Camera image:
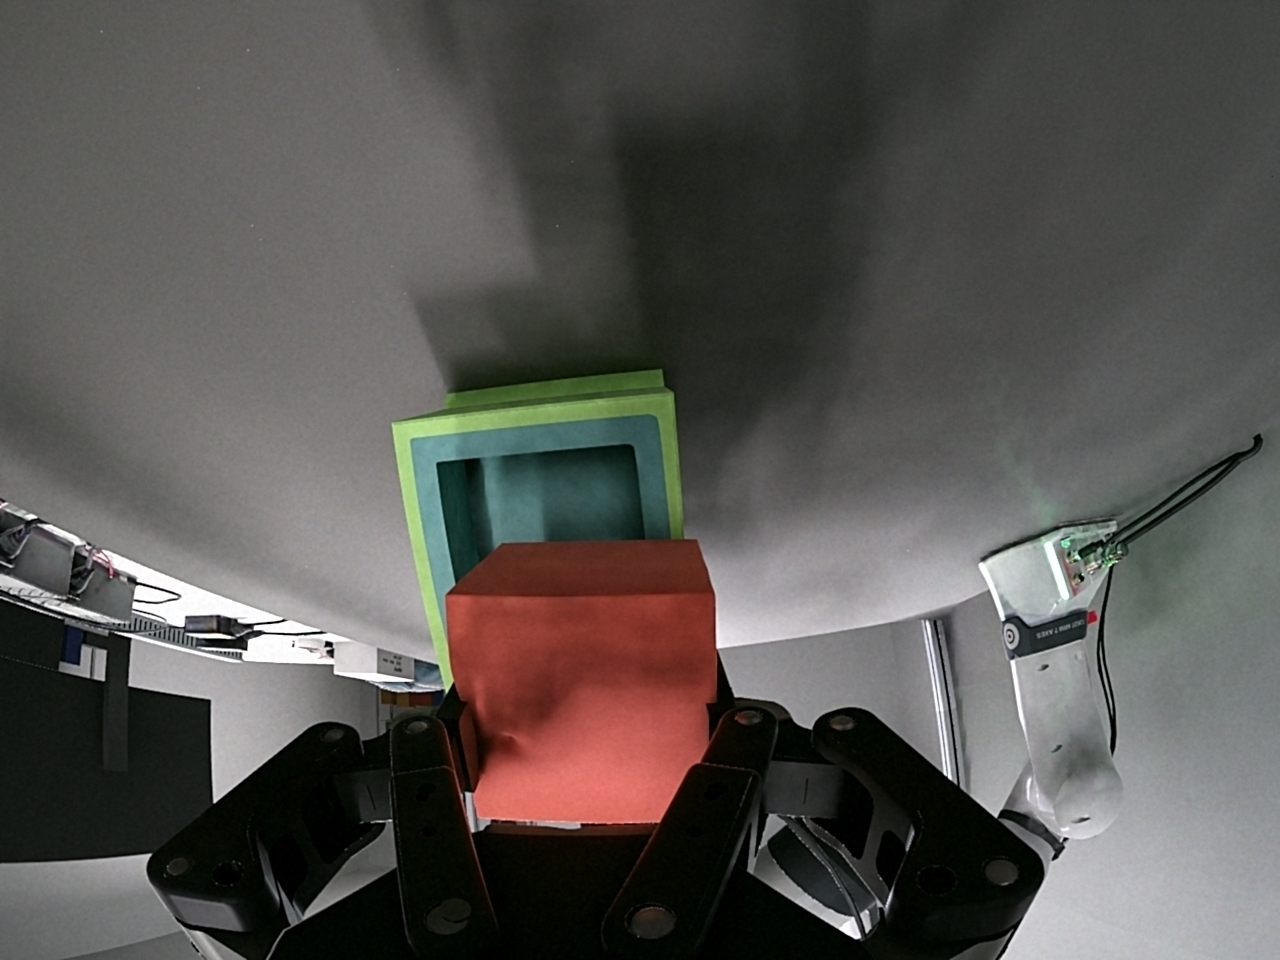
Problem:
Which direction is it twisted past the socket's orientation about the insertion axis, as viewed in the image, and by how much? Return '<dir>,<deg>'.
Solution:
clockwise,3
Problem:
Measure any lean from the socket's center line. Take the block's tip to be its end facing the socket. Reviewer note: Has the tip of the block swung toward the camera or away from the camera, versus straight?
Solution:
The tip has swung 5° away from the camera.
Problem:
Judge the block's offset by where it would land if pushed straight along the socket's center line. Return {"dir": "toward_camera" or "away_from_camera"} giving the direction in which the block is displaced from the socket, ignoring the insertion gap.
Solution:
{"dir": "away_from_camera"}
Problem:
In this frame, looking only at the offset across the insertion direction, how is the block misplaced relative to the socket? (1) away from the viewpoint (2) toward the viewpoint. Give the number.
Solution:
1
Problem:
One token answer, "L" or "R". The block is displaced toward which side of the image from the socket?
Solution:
R
